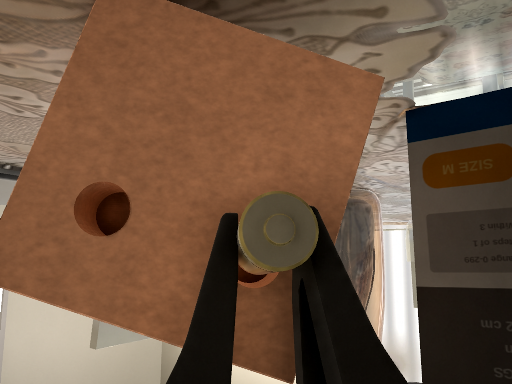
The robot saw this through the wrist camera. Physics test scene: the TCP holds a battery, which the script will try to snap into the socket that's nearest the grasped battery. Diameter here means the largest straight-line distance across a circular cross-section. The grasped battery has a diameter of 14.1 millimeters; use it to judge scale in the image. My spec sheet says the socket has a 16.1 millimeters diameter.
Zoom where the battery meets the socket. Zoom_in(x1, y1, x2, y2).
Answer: zoom_in(160, 170, 320, 330)
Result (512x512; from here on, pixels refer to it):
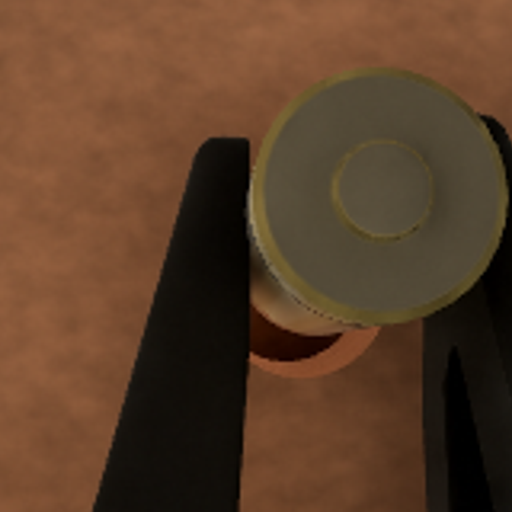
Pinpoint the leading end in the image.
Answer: [314, 254]
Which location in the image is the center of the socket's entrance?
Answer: [301, 288]
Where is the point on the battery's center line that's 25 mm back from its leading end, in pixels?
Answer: [341, 229]
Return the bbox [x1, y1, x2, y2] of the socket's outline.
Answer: [214, 201, 387, 377]
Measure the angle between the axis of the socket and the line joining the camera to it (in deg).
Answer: 4
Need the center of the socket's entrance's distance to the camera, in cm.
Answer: 12.7 cm
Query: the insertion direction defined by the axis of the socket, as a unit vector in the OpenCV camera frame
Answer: [-0.08, 0.14, 0.99]
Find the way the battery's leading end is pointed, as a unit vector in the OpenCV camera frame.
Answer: [-0.07, 0.20, 0.98]
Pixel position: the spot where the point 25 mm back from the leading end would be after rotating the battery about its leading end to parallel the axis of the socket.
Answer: [343, 251]
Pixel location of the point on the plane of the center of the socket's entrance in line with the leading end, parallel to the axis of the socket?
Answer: [311, 255]
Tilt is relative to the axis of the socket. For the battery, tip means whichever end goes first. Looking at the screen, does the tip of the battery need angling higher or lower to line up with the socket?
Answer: Higher
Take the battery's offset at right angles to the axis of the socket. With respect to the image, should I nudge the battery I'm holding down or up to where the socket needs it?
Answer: down
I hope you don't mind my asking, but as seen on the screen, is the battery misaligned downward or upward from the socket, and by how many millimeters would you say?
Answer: Upward, 3 mm
